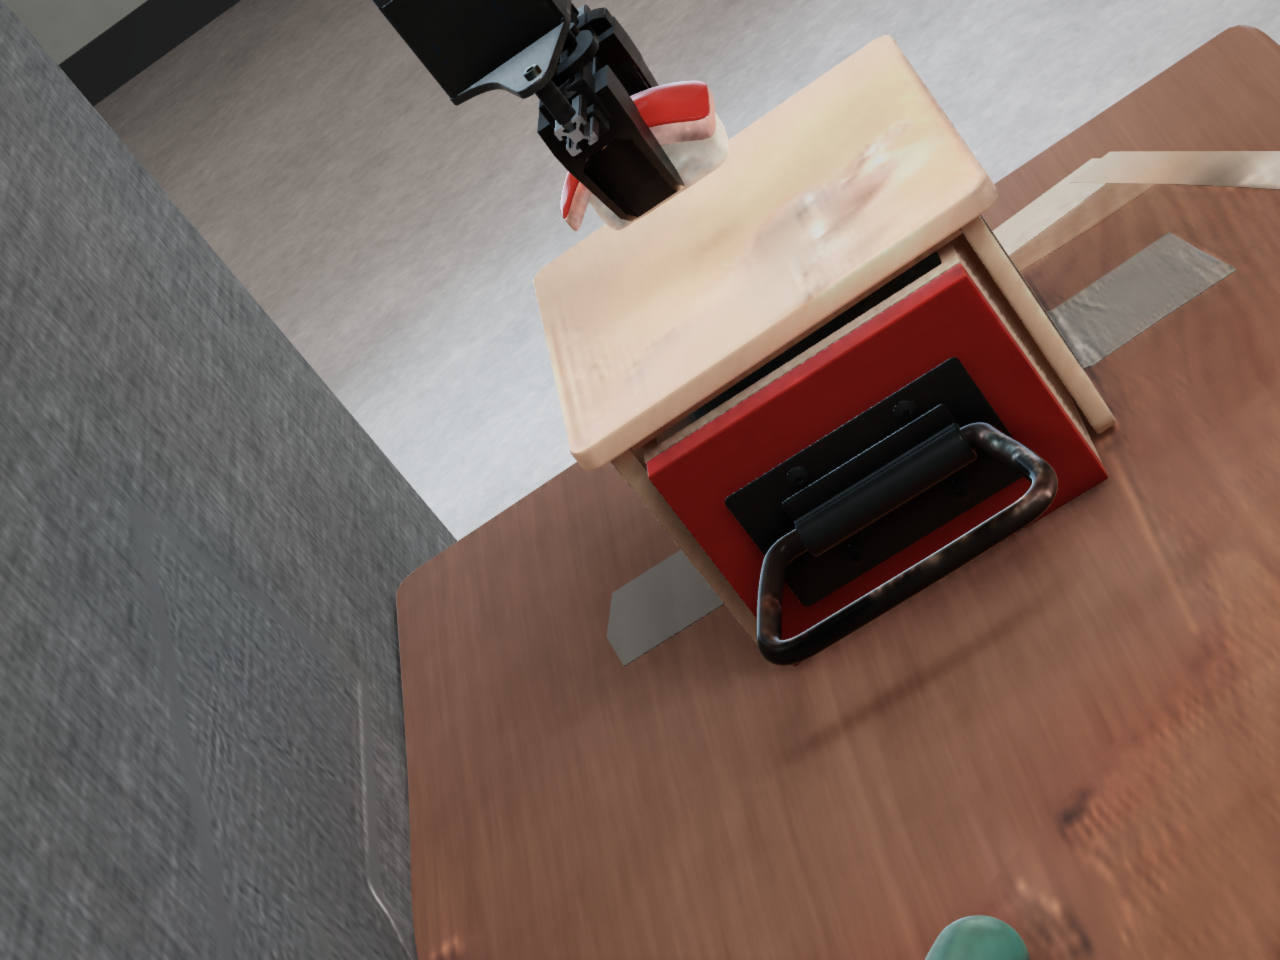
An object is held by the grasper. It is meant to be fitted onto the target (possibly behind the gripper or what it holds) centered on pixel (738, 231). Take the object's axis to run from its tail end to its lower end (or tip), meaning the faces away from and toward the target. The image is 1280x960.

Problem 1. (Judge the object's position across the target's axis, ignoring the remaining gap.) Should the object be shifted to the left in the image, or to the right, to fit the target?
It should be shifted to the right.
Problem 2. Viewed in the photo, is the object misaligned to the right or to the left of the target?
Left
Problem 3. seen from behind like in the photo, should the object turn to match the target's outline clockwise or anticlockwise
anticlockwise
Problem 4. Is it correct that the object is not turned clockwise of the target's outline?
No
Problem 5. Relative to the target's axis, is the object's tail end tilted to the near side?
No
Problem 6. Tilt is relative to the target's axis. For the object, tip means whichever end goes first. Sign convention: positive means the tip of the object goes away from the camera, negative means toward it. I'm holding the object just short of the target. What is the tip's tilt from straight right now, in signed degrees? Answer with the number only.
-2
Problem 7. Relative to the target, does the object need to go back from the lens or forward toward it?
Forward toward the lens, 2 mm.
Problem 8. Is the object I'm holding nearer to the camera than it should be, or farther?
It's farther than it should be.
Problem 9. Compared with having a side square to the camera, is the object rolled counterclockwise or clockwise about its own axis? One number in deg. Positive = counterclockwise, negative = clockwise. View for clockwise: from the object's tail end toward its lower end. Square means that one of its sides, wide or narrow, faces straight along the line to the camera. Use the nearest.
-13
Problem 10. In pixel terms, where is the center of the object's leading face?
(671, 183)
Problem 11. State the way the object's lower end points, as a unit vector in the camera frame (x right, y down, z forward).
[0.58, 0.71, 0.40]
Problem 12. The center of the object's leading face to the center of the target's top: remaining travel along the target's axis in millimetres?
27 mm
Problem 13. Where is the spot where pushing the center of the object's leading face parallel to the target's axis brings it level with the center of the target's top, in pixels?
(715, 244)
